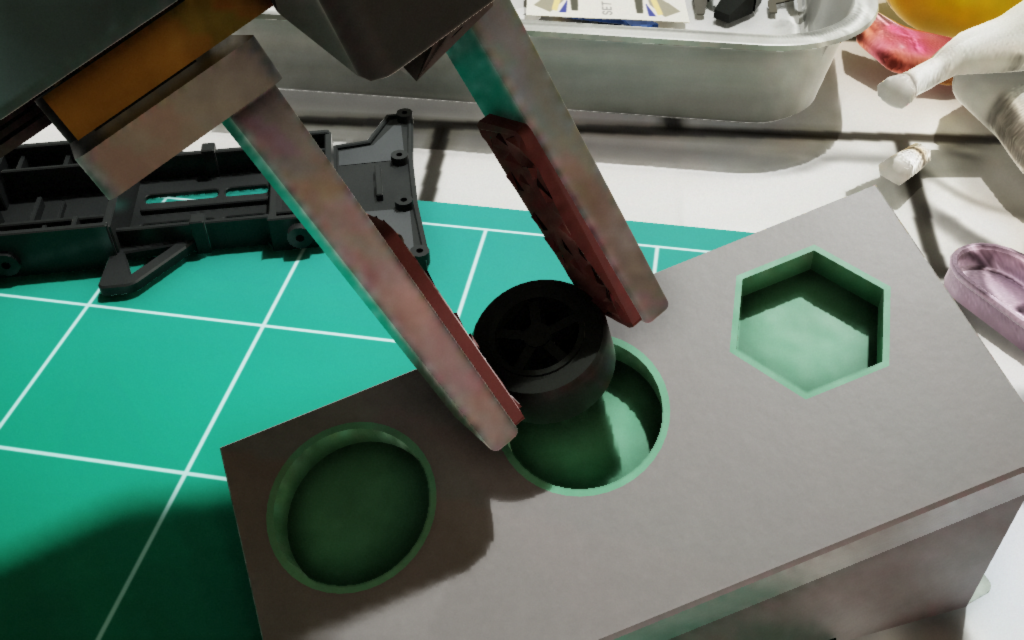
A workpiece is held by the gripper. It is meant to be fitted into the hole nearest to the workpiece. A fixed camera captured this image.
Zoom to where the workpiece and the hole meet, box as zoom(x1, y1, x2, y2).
zoom(430, 220, 770, 560)
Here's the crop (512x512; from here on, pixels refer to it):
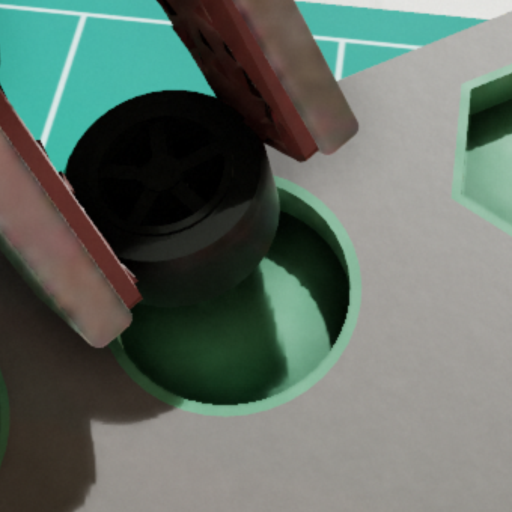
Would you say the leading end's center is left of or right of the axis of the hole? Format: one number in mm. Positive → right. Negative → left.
-3
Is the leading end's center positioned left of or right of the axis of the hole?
Left
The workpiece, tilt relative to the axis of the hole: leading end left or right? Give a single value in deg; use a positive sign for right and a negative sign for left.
+2
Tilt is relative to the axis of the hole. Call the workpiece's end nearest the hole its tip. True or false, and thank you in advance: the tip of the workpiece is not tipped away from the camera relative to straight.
True
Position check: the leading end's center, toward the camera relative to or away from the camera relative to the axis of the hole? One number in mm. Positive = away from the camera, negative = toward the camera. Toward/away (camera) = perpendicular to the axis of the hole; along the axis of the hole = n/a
+9
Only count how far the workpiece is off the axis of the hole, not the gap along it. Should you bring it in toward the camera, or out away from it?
In toward the camera
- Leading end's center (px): [180, 220]
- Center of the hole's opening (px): [227, 288]
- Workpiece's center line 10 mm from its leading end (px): [163, 177]
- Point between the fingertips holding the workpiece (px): [193, 210]
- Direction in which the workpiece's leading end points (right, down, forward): [0.23, 0.53, 0.81]
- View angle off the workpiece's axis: 32°
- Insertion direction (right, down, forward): [0.17, 0.45, 0.88]
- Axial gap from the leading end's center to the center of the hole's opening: 3 mm
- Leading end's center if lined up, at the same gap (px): [225, 278]
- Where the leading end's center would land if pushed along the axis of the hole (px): [183, 230]
